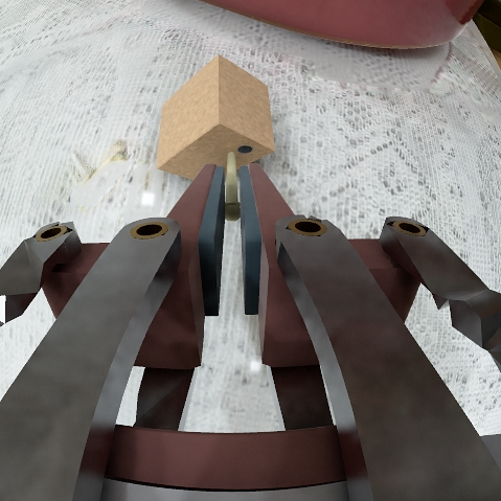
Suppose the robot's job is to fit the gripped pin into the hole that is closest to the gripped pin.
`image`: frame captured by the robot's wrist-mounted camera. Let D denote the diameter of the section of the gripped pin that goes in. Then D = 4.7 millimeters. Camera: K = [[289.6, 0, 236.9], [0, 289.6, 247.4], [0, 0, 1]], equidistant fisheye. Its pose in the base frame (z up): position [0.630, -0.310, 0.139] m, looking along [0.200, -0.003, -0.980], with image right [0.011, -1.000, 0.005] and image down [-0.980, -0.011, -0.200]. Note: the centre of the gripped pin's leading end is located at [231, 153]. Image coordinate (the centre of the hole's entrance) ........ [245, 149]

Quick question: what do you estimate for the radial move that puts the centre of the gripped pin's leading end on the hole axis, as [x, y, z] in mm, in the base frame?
[0.3, -5.7, 2.4]

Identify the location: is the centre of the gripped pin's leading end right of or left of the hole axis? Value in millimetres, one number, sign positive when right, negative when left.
-6

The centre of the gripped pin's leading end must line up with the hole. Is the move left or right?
Right

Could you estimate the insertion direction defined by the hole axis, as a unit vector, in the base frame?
[1.00, 0.05, 0.00]

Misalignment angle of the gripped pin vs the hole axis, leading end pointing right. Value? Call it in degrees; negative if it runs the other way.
1

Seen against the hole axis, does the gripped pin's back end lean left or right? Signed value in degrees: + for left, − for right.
1

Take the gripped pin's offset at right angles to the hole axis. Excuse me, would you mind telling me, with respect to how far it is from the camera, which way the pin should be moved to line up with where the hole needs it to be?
Nearer the camera

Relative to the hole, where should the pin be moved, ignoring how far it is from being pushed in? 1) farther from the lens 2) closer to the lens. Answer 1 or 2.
2
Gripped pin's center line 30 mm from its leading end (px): [232, 220]
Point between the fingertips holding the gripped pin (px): [232, 192]
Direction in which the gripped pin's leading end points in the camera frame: [-0.02, -0.98, 0.22]

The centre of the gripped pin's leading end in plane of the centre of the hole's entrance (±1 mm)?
Yes
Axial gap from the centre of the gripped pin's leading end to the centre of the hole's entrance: 0 mm
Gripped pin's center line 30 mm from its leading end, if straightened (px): [233, 221]
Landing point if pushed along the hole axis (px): [231, 152]
